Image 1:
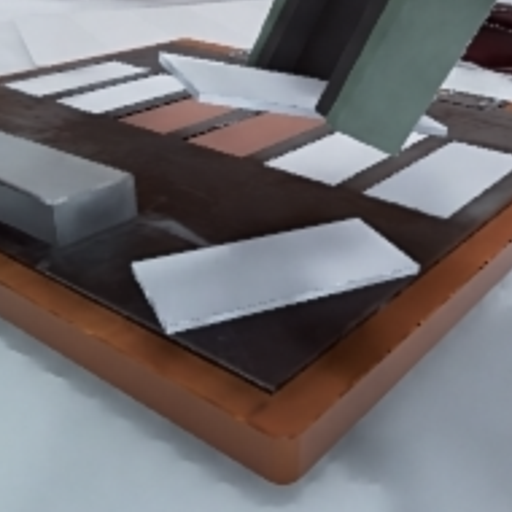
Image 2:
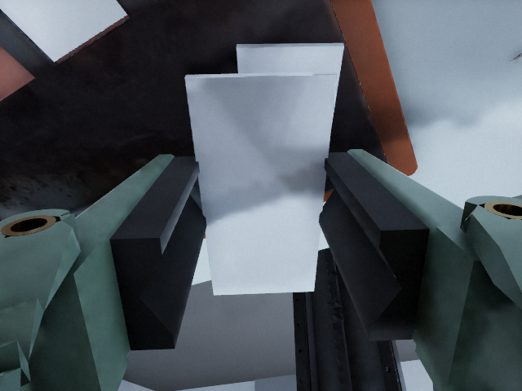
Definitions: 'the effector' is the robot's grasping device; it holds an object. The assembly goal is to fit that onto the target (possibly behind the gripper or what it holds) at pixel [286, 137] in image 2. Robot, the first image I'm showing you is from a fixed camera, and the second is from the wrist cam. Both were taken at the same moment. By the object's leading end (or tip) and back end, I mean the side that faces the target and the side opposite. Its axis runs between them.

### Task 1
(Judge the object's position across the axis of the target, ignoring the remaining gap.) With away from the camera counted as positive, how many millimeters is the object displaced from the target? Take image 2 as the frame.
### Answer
-12.7 mm
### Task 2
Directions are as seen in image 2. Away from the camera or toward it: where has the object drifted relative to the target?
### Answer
Toward it
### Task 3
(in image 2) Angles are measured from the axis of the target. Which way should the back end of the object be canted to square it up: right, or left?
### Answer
It should be canted left.
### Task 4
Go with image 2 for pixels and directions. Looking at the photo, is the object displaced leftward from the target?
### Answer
Yes
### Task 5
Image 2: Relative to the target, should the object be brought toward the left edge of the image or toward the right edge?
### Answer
It should be brought toward the right edge.
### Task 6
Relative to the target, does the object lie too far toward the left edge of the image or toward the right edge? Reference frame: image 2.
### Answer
It lies too far toward the left edge.
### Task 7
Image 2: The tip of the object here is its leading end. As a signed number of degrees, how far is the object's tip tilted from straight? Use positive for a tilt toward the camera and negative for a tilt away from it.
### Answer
-13.9°
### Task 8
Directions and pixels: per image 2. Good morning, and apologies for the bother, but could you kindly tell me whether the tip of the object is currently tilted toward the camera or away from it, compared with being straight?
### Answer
Away
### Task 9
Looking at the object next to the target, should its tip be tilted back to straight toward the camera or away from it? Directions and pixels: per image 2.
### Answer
Its tip should be tilted back toward the camera.
